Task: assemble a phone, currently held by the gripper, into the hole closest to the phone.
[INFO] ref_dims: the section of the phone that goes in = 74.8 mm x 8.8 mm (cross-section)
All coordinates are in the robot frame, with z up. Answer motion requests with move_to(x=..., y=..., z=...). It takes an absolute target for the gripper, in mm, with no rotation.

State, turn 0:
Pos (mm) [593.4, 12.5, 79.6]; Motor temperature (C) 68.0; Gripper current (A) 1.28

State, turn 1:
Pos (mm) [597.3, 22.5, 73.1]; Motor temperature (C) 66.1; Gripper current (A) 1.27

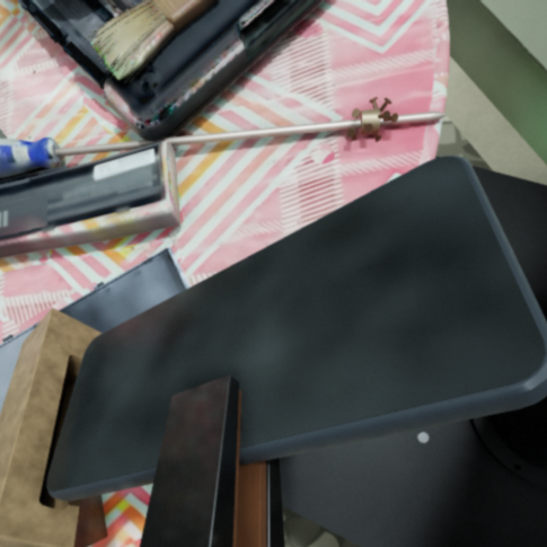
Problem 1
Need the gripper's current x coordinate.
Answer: 597.3
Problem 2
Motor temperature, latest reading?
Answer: 66.1 C
